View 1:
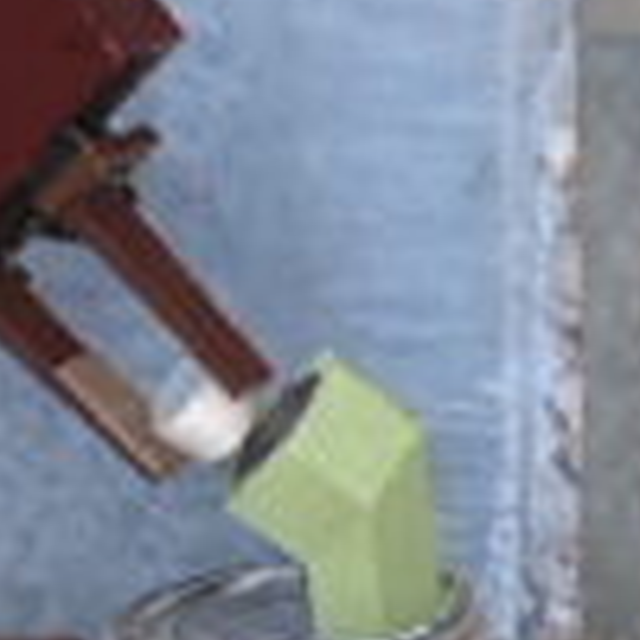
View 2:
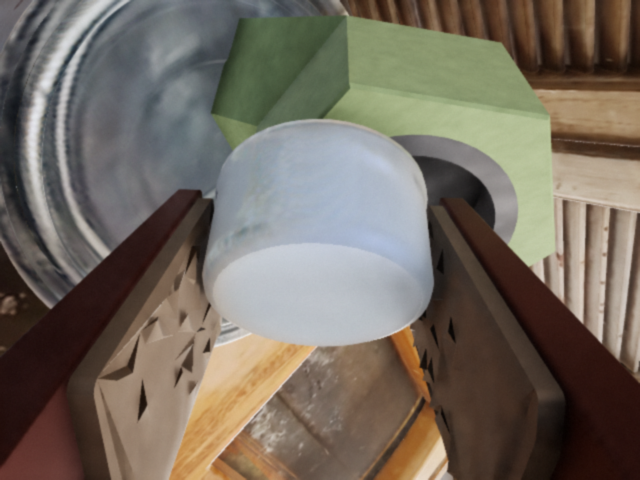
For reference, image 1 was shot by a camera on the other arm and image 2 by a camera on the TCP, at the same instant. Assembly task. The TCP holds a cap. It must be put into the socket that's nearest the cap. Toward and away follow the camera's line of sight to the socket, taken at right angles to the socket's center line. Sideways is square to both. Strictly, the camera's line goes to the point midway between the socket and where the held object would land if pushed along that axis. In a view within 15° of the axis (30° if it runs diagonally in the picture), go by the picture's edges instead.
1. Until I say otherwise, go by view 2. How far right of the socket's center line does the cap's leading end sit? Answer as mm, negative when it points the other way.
-12.9
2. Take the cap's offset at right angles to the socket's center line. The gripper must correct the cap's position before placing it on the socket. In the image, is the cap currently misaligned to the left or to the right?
To the left
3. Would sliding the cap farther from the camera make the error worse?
No
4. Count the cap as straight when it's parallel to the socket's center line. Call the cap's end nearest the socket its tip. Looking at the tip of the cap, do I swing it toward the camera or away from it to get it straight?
Away
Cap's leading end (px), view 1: (230, 421)
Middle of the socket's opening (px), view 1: (276, 425)
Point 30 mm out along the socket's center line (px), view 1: (188, 359)
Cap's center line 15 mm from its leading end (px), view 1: (186, 393)
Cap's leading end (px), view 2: (321, 202)
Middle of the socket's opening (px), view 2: (401, 231)
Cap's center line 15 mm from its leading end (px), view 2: (317, 287)
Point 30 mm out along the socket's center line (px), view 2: (423, 384)
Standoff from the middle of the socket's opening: 7.2 mm
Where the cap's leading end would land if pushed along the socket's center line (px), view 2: (322, 174)
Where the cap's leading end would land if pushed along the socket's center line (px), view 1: (251, 436)
